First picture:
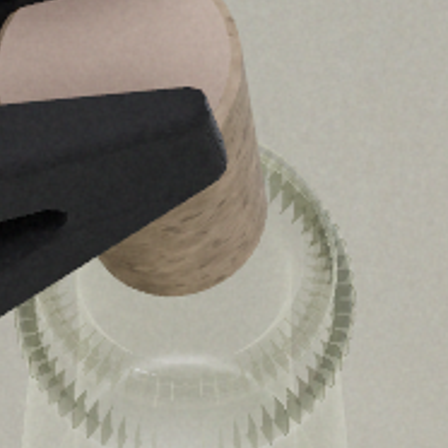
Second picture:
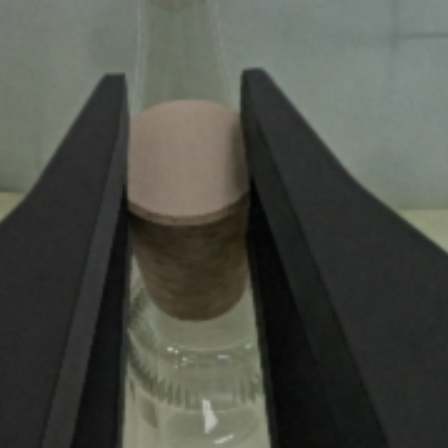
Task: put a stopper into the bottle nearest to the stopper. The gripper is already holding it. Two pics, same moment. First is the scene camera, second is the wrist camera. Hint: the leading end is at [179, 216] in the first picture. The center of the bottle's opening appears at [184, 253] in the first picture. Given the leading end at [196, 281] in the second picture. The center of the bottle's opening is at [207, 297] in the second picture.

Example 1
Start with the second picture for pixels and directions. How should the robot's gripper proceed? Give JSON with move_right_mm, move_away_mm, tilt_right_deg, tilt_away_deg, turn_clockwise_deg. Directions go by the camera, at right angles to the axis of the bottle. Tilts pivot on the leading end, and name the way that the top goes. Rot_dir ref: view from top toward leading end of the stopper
{"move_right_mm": 1.6, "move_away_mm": 0.2, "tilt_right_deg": 1, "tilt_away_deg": 10, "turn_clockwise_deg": 0}
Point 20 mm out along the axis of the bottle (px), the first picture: [184, 158]
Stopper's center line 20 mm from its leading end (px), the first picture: [140, 127]
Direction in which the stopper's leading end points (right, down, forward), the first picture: [0.18, 0.39, 0.91]
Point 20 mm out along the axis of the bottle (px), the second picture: [203, 214]
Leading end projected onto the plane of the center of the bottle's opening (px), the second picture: [197, 298]
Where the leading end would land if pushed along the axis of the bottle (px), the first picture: [179, 238]
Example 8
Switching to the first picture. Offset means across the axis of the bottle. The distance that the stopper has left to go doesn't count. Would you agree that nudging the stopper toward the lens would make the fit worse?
No
